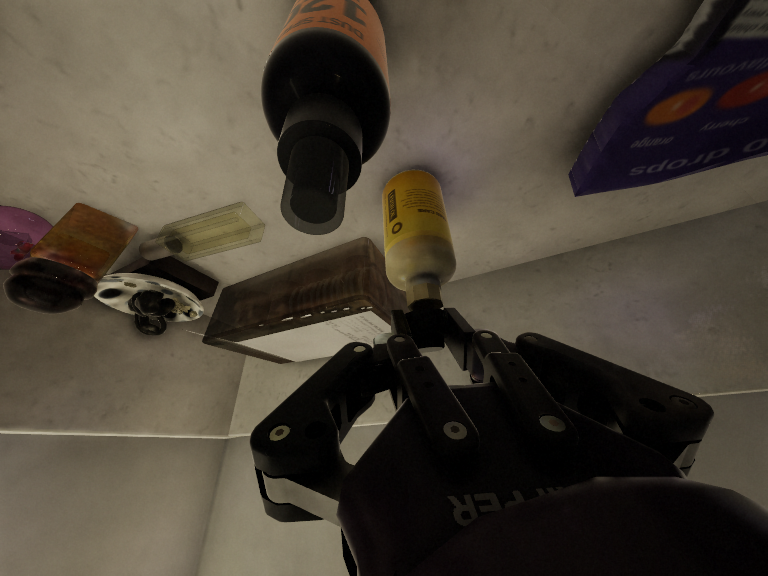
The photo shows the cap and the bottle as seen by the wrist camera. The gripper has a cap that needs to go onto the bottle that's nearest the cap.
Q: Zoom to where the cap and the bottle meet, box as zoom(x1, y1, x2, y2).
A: zoom(370, 270, 470, 370)
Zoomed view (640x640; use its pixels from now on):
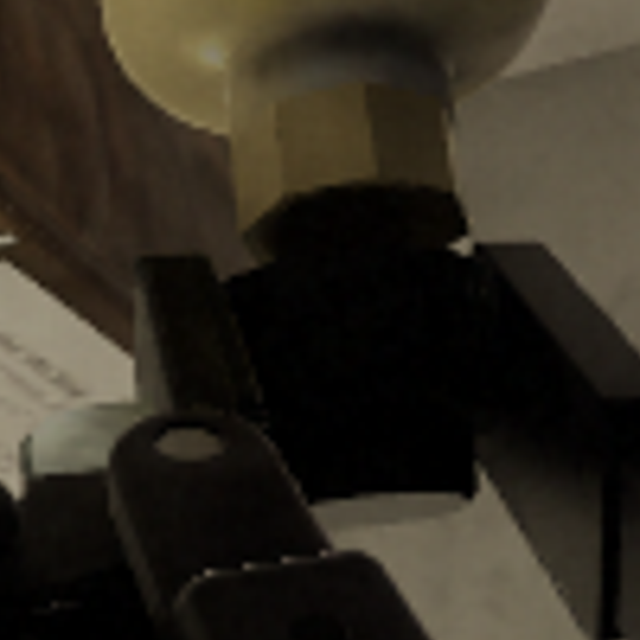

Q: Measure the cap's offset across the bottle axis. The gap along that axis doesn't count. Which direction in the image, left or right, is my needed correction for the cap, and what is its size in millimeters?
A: Right, 2 mm

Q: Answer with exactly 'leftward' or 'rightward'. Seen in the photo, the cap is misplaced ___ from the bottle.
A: leftward

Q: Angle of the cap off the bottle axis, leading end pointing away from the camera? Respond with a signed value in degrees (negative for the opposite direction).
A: -9

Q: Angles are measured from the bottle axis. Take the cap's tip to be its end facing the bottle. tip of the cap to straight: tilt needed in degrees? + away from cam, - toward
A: +9°
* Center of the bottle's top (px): (355, 233)
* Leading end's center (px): (344, 290)
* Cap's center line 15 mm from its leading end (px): (365, 449)
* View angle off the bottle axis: 63°
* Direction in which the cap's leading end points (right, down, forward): [-0.07, -0.92, 0.38]
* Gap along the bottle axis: 6 mm
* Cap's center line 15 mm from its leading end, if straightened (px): (364, 442)
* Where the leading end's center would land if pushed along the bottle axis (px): (337, 237)
